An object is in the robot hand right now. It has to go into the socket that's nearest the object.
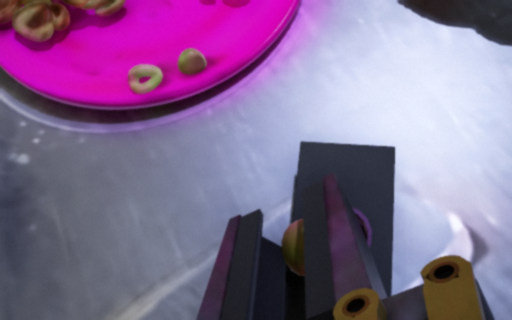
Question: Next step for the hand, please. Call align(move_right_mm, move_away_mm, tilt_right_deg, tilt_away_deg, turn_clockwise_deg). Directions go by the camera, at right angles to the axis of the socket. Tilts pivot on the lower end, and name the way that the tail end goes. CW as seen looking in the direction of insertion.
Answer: align(12.7, 3.7, 5, 2, 0)

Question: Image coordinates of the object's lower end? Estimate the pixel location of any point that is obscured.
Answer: (307, 248)

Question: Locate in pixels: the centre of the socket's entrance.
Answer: (342, 239)

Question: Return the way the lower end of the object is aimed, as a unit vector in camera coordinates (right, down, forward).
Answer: [0.21, 0.39, 0.90]

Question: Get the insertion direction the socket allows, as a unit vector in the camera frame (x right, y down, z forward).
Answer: [0.13, 0.42, 0.90]

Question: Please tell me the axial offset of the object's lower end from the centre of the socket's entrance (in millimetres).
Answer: 3.3 mm

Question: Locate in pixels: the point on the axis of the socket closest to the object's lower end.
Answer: (342, 236)

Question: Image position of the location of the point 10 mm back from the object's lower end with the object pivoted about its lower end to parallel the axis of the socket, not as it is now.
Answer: (305, 239)

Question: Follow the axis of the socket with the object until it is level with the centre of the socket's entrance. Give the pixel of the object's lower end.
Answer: (307, 250)

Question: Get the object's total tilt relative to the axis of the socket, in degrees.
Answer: 5°
